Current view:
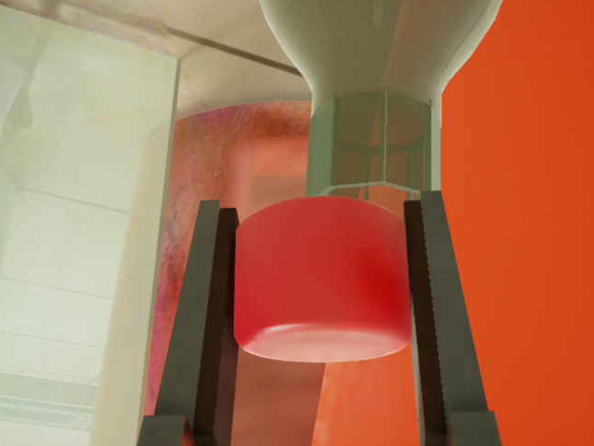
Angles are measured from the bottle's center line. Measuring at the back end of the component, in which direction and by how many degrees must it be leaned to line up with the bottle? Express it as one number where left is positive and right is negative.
+4°

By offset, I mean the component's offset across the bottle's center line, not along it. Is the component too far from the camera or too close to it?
Too close to the camera, by 4.9 mm.

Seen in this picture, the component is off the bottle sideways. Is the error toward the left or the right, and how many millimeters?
Toward the left, 9.6 mm

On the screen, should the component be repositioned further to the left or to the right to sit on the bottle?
It should be repositioned further to the right.
